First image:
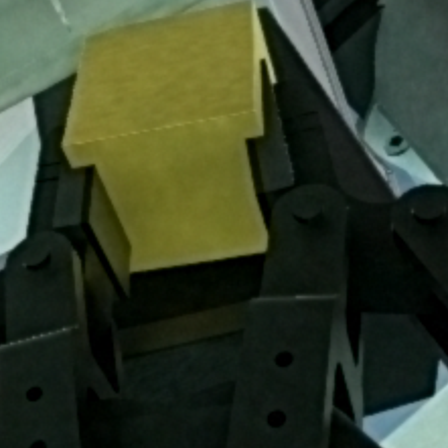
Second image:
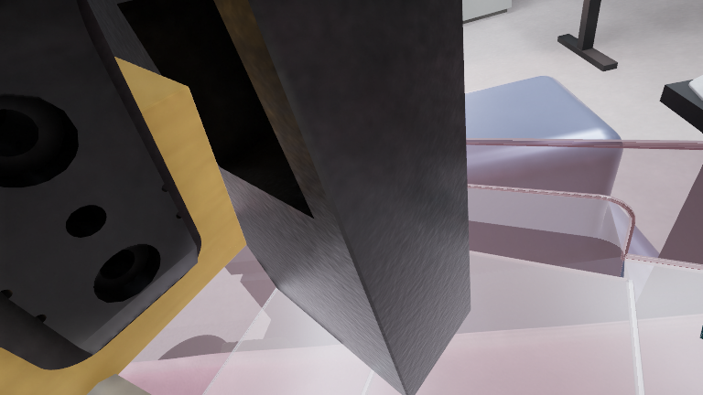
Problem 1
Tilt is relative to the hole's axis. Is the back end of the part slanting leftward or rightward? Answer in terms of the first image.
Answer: It slants leftward.
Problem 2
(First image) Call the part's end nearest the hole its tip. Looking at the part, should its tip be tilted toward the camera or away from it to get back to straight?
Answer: toward
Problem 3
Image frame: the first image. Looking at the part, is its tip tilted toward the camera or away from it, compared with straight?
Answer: away
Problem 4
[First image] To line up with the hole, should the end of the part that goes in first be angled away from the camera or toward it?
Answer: toward
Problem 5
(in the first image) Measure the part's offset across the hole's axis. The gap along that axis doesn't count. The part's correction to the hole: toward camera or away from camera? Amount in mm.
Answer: Toward camera, 3.6 mm.
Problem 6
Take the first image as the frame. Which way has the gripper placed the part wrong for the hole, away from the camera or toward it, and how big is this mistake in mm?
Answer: Away from the camera, 3.6 mm.
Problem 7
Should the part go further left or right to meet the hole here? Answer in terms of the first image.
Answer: left
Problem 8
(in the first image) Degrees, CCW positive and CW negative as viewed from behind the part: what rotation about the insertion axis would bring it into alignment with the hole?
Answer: 17°
